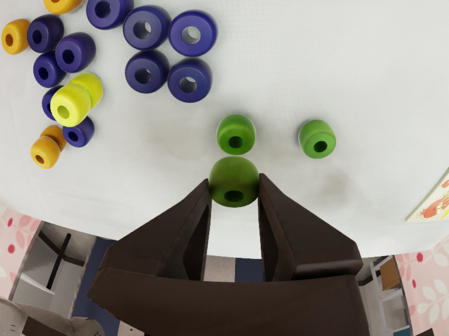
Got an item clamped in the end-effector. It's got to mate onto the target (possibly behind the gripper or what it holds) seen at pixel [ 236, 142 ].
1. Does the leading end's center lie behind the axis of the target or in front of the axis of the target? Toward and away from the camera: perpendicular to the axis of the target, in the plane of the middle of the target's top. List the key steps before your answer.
Leading end at (234, 169), target at (236, 142)
Gap along the axis ≈ 31.4 mm
Pushed straight on, it lands at (235, 137)
Its miss has a component of 5.1 px toward the viewer
Scale that way ≈ 1.17 px/mm
Offset = 5.1 / 1.17 = 4.4 mm
Answer: In front

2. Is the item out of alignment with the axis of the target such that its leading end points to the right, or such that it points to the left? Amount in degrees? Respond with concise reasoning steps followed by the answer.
Leading end at (234, 169)
10 mm back along its center line: (234, 183)
If it were straight, that would be at (234, 182)
The difference has a component of 0.2 px to the right
At about 1.84 px/mm, that's 0.2 / 1.84 = 0.1 mm
Its back end leans asin(0.1 / 10) = 1° that way, so its leading end points to the left
Answer: Left, 1 degree

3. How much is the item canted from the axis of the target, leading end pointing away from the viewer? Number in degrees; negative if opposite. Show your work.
Leading end at (234, 169)
10 mm back along its center line: (234, 183)
If it were straight, that would be at (234, 182)
The difference has a component of 1.1 px away from the viewer
At about 1.24 px/mm, that's 1.1 / 1.24 = 0.9 mm
Its back end leans asin(0.9 / 10) = 5° that way, so its leading end points toward the viewer
Answer: -5
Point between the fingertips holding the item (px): (234, 184)
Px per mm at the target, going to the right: 1.4
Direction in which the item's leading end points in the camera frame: [0.04, -0.75, 0.66]
